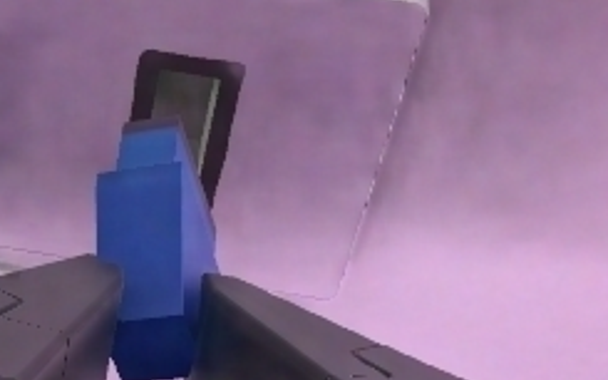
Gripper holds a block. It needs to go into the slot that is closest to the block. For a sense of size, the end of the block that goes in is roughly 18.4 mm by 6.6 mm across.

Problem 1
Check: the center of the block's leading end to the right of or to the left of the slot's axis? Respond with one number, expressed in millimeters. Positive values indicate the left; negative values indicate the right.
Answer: 0

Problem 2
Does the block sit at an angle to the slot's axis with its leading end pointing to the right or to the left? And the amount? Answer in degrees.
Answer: 1° left

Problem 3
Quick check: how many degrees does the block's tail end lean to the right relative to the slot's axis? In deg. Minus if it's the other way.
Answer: 1

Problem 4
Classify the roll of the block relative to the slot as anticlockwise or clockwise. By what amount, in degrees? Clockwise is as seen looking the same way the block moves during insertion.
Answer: 23° anticlockwise

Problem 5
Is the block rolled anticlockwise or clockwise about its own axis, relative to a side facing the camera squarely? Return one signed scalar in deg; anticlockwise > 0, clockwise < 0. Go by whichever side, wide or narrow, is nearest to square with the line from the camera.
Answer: 19

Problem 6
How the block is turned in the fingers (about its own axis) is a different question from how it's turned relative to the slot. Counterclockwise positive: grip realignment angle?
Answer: -24°

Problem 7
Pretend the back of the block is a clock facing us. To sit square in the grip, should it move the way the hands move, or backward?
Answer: It should move the way the hands move, 24°.

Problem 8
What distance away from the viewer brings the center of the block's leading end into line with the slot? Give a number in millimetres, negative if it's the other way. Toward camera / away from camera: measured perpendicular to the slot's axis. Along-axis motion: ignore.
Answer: 2

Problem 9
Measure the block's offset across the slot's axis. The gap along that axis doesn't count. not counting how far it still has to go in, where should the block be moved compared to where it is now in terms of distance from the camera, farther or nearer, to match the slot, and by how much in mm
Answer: farther, 2 mm

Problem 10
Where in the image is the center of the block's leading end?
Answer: [171, 177]

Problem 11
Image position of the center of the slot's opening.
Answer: [178, 135]

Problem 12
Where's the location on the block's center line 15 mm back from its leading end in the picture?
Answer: [160, 272]

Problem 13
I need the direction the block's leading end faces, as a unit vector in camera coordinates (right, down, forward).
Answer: [0.08, -0.64, 0.77]

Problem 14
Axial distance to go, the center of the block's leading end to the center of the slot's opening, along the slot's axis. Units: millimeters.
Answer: 10 mm

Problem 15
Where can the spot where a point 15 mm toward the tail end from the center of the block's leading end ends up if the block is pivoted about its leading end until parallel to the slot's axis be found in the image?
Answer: [159, 270]

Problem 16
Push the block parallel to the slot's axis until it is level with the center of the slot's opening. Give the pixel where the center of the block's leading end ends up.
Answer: [177, 123]
